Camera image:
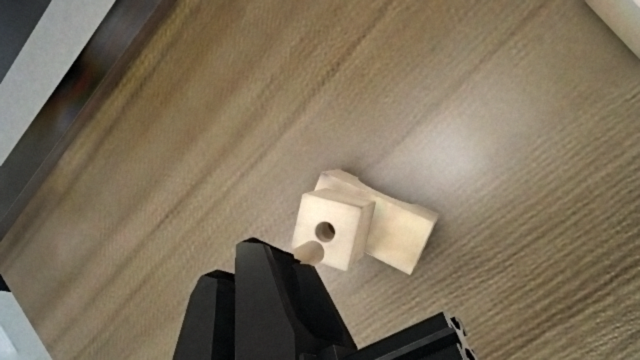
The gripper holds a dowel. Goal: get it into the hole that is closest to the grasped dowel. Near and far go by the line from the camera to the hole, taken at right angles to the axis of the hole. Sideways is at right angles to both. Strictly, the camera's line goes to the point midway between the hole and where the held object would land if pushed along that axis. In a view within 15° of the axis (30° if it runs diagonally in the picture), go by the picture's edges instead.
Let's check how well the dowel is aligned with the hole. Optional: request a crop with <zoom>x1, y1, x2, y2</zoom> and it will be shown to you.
<zoom>290, 180, 390, 280</zoom>
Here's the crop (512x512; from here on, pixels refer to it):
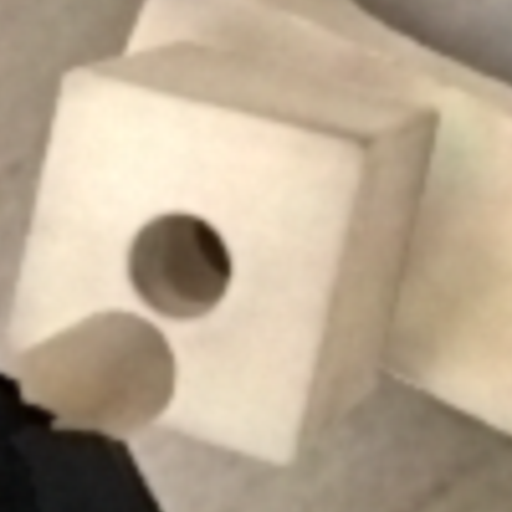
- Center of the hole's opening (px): (178, 266)
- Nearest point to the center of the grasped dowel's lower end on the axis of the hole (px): (53, 333)
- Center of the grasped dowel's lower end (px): (121, 368)
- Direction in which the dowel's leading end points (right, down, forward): [0.36, -0.07, 0.93]
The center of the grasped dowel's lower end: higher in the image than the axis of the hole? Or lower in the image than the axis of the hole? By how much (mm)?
4.8 mm lower
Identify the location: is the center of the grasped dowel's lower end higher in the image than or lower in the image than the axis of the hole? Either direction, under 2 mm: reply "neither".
Lower
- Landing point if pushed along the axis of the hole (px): (237, 295)
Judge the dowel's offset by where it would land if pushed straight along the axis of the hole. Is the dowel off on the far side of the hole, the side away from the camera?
No
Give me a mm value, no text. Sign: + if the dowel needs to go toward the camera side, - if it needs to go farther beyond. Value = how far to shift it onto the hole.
-3.6
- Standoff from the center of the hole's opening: 28.3 mm
